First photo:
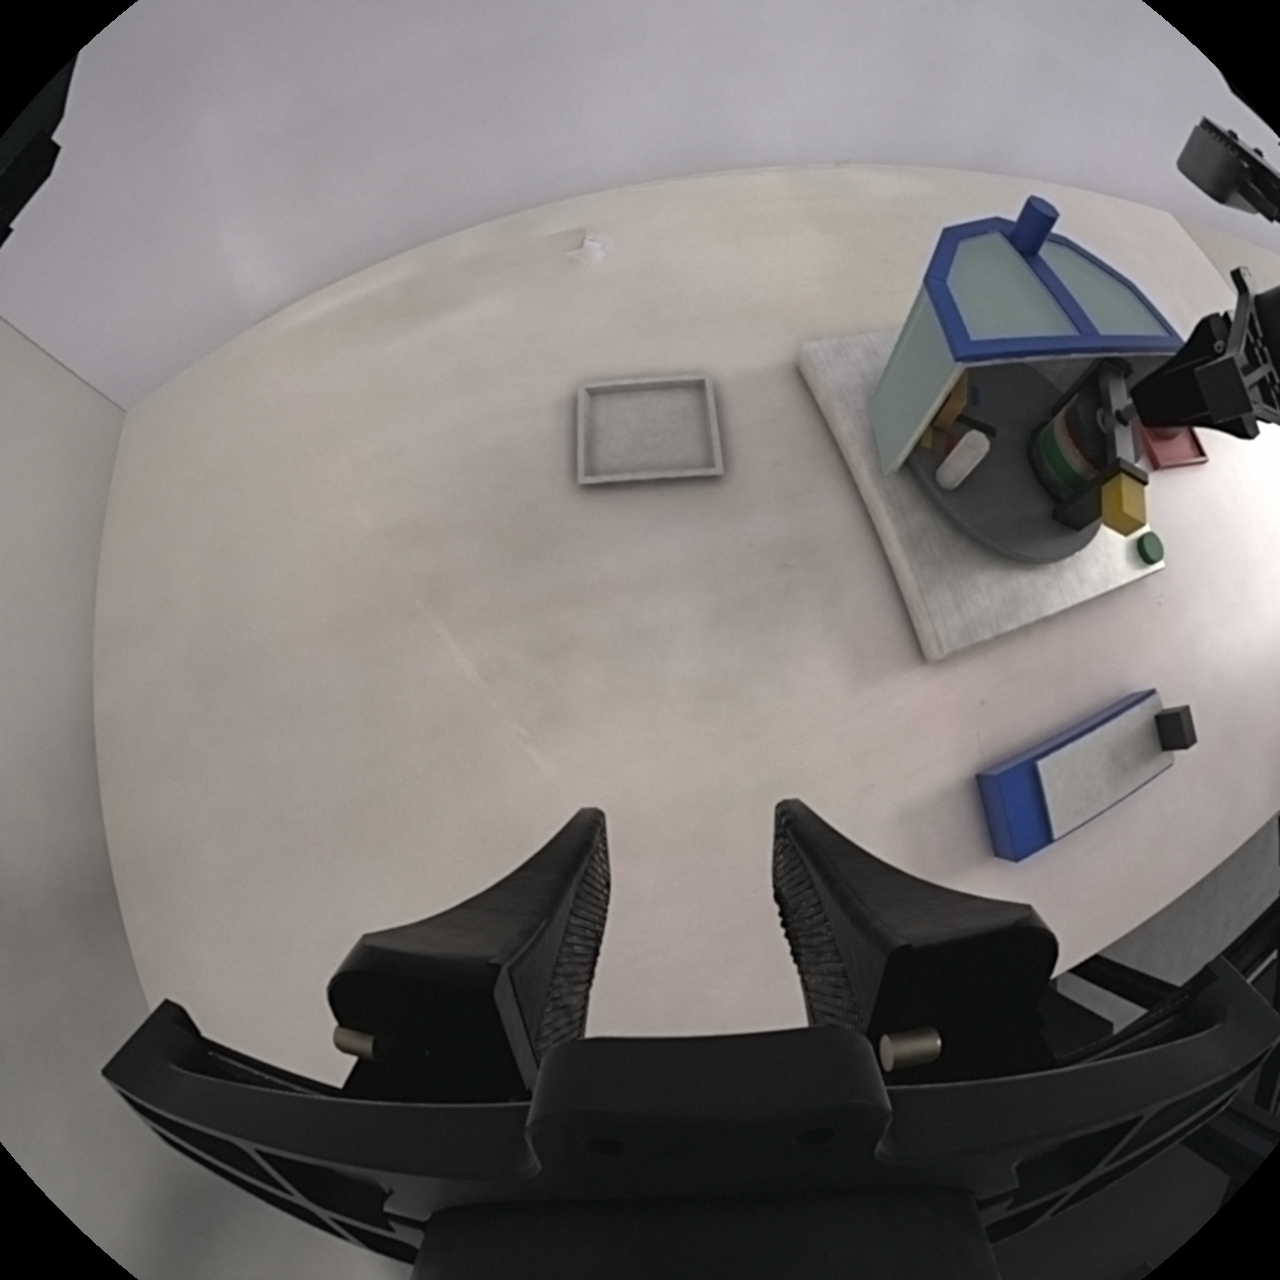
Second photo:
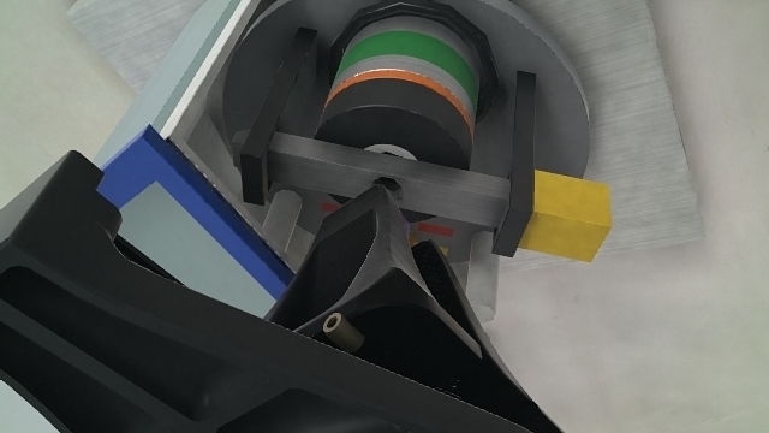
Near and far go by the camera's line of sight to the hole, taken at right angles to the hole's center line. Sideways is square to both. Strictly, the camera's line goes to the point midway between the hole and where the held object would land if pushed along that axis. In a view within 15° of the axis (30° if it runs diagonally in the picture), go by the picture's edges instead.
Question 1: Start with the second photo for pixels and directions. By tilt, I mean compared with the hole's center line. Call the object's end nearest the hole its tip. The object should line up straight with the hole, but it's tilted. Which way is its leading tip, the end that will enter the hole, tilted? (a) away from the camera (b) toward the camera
a
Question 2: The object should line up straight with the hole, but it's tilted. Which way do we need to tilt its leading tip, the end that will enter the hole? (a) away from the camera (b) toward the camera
b
